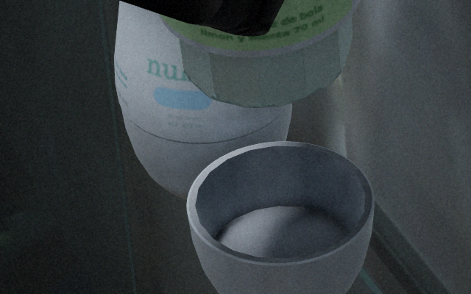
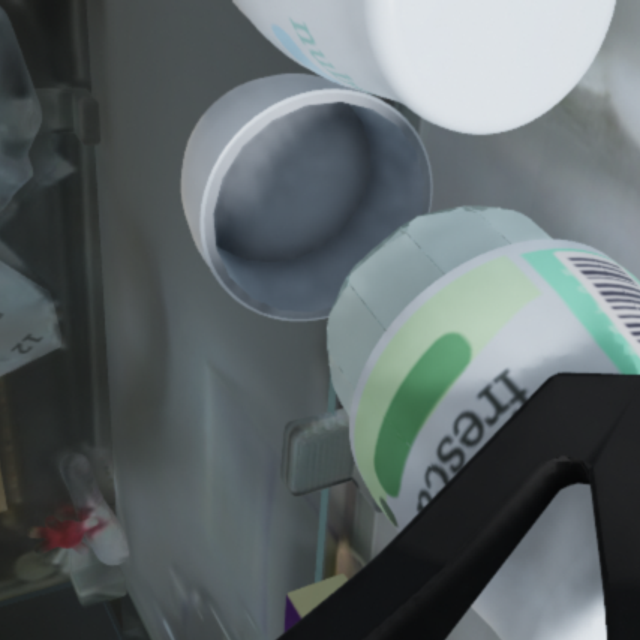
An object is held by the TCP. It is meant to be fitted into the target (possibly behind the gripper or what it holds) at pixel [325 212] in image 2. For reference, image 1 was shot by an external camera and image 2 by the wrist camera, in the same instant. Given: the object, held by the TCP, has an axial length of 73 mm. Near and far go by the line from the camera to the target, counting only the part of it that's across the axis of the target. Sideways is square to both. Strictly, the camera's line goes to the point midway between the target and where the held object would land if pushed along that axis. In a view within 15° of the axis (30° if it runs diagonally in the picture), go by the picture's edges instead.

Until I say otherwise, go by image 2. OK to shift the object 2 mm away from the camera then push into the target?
Not yet. Swing the object's back end 5° up in the image, pivoting on its leading end. Then make that move, and push it straight in.
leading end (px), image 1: (265,49)
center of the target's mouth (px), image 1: (280,200)
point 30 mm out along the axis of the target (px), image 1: (276,117)
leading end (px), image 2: (447,318)
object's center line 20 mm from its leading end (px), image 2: (501,381)
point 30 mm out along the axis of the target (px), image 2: (392,272)
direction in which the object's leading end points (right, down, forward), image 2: [-0.53, -0.55, 0.65]
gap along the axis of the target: 52 mm
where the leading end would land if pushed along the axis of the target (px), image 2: (319,204)
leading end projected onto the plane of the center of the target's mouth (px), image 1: (272,197)
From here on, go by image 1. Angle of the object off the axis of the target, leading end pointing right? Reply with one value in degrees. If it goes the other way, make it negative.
2
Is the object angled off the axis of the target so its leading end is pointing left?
no
